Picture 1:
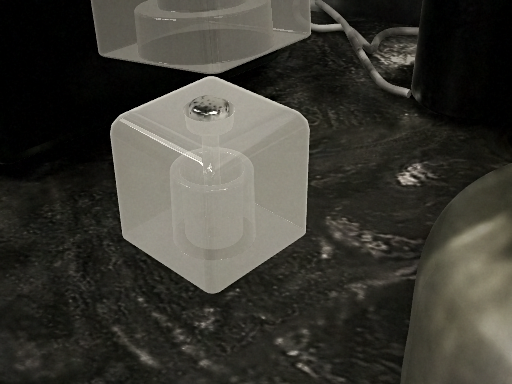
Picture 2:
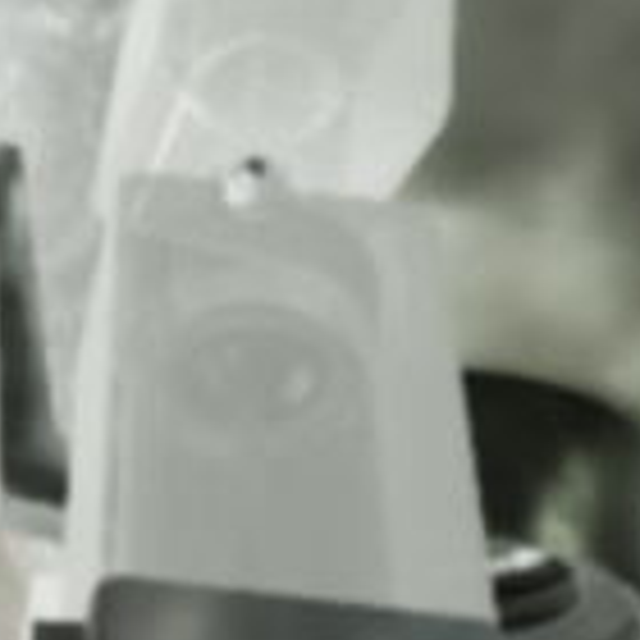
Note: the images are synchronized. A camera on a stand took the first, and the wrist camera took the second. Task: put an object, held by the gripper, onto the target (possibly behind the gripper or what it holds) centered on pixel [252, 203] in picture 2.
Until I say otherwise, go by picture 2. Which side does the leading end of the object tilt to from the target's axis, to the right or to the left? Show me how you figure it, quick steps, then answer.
Leading end at (242, 293)
50 mm back along its center line: (250, 566)
If it were straight, that would be at (208, 583)
The difference has a component of 39.0 px to the right
At about 7.35 px/mm, that's 39.0 / 7.35 = 5.3 mm
Its back end leans asin(5.3 / 50) = 6° that way, so its leading end points to the left
Answer: left

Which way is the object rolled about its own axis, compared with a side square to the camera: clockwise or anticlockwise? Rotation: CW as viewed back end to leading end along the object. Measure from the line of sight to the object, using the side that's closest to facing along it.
clockwise

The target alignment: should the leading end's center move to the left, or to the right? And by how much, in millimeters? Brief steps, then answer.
Leading end at (242, 293), target at (252, 203)
Gap along the axis ≈ 18.2 mm
Pushed straight on, it lands at (253, 203)
Its miss has a component of 0.7 px to the right
Scale that way ≈ 6.21 px/mm
Offset = 0.7 / 6.21 = 0.1 mm
Answer: 0.1 mm left

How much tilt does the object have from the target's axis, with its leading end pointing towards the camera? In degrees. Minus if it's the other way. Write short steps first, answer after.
If it were straight, the object would be seen about 54° from end-on
It's seen about 48° from end-on
Its back end leans 54 - 48 = 6° nearer to the camera, so its leading end points further from the camera
Answer: -6

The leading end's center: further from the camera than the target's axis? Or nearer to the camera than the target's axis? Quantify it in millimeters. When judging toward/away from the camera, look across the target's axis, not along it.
0.1 mm nearer

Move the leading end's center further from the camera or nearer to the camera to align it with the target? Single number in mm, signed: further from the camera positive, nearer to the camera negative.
0.1
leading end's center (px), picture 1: (206, 45)
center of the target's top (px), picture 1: (208, 100)
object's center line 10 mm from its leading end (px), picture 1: (203, 12)
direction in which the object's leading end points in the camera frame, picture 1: [0.06, 0.91, 0.42]
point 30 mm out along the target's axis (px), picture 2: (234, 356)
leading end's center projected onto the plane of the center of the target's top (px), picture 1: (208, 100)
